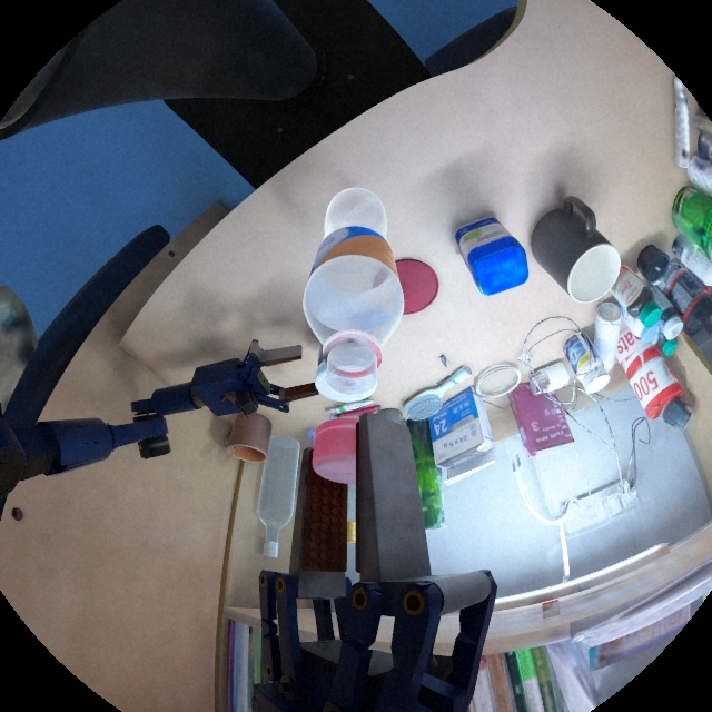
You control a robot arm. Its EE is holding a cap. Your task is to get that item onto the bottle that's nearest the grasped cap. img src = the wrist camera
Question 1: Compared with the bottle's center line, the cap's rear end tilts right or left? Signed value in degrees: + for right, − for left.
-2.6
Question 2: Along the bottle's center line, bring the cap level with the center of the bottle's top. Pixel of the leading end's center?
[353, 375]
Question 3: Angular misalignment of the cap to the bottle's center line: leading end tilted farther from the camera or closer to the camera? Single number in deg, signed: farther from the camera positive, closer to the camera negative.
0.6
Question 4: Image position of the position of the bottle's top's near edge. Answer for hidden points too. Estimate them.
[352, 364]
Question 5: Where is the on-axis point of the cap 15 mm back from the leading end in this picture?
[350, 469]
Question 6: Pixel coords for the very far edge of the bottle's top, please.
[351, 396]
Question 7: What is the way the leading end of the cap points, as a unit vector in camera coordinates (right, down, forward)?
[0.05, -0.72, 0.69]
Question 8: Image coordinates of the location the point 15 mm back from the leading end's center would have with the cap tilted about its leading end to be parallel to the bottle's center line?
[351, 469]
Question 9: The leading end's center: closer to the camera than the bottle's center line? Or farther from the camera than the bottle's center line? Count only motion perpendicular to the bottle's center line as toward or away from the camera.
Closer
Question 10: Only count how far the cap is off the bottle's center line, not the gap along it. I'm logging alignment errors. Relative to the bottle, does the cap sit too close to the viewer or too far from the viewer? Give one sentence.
It sits too close to the viewer.
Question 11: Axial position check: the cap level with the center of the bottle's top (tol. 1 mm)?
No
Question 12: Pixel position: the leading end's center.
[352, 436]
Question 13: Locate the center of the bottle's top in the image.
[351, 381]
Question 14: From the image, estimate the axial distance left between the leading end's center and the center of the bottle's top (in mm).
33.2 mm
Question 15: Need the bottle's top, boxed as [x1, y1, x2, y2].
[325, 364, 377, 396]
